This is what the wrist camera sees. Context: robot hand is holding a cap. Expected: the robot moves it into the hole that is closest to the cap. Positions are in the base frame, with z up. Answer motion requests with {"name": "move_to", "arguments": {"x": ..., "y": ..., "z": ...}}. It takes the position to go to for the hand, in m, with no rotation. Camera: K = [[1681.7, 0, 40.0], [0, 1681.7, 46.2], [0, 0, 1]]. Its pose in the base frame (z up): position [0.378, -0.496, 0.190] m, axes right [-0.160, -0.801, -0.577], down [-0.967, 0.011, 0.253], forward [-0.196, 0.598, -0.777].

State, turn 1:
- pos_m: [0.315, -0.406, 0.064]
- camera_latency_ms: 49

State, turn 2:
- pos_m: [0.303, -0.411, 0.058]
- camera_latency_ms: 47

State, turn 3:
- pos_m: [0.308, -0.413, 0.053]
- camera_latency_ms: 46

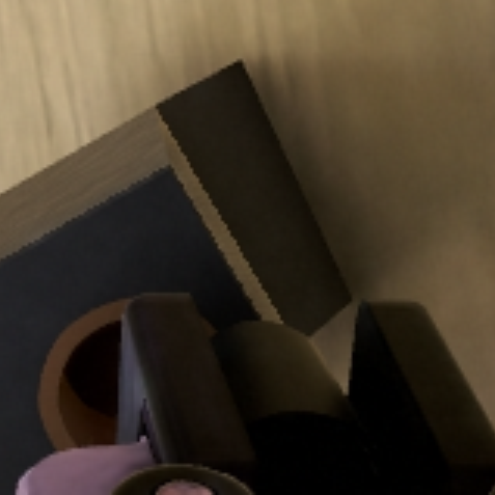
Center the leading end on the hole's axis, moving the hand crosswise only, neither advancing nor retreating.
{"name": "move_to", "arguments": {"x": 0.306, "y": -0.403, "z": 0.060}}
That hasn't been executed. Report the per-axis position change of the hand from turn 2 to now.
[0.005, -0.002, -0.005]
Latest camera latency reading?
46 ms
